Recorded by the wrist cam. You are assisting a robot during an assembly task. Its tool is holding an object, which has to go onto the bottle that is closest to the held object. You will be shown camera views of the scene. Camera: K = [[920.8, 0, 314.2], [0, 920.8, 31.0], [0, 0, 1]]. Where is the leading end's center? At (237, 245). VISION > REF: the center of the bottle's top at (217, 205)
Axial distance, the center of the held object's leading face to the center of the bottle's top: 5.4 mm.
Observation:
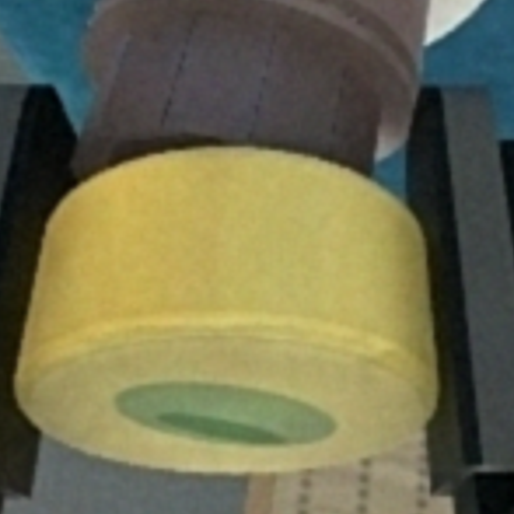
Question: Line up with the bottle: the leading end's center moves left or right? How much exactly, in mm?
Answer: Left, 3 mm
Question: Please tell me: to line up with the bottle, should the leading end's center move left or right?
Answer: Left
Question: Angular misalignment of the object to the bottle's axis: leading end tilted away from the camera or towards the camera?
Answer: Away
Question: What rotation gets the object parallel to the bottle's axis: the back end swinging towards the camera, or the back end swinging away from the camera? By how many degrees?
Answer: Away, 8°
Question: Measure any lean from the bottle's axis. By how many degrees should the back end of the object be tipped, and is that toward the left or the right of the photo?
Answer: 9°, toward the left.
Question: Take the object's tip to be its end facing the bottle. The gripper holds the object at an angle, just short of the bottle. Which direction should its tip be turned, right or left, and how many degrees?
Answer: Right, 9 degrees
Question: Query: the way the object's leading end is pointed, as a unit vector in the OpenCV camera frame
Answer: [-0.01, -0.76, 0.65]
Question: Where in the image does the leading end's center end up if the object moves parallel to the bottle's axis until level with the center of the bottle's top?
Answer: (248, 199)
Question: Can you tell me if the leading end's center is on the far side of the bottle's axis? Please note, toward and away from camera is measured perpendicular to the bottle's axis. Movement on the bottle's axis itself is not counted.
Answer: No
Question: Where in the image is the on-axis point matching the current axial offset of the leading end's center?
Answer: (206, 250)
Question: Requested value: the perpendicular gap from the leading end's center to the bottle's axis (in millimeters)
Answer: 5 mm
